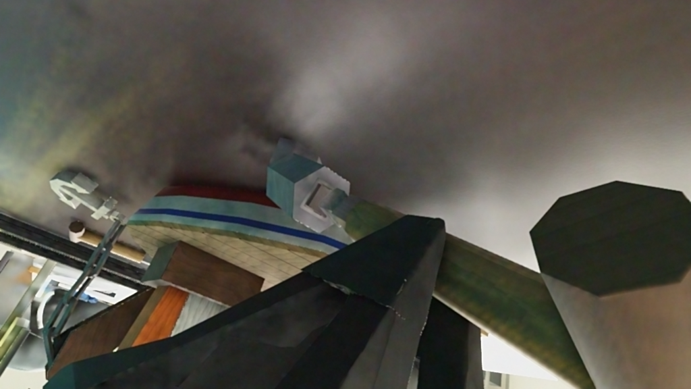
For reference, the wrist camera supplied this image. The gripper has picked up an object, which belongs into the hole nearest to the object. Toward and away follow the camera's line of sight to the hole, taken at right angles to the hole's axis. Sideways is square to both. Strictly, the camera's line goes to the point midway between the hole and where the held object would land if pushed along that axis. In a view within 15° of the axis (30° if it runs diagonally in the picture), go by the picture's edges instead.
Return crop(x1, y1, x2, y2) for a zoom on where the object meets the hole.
crop(290, 150, 410, 270)
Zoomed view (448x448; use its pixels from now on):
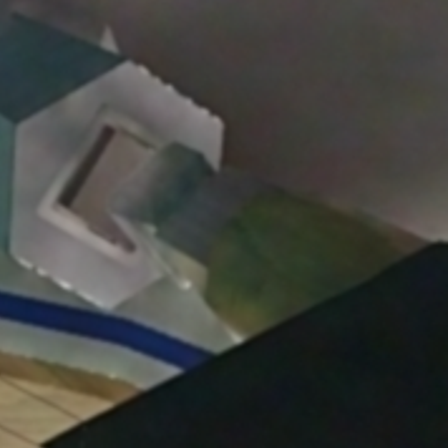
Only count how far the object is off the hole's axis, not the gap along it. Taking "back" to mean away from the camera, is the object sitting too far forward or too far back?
too far back
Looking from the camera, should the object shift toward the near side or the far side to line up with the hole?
Near side
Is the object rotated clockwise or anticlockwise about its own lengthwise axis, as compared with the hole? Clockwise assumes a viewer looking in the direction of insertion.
Clockwise
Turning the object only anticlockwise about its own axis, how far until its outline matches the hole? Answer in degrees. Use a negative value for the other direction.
18
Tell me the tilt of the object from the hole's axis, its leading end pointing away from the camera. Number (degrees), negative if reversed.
-1
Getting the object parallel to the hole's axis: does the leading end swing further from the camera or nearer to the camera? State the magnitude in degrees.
1° further
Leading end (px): x=151, y=198
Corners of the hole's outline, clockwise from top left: x=106, y=116, x=186, y=166, x=131, y=255, x=49, y=208
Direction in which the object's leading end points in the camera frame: [-0.46, -0.21, 0.86]
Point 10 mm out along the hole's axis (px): x=157, y=211
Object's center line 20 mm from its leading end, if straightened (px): x=238, y=252
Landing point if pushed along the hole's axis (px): x=140, y=192
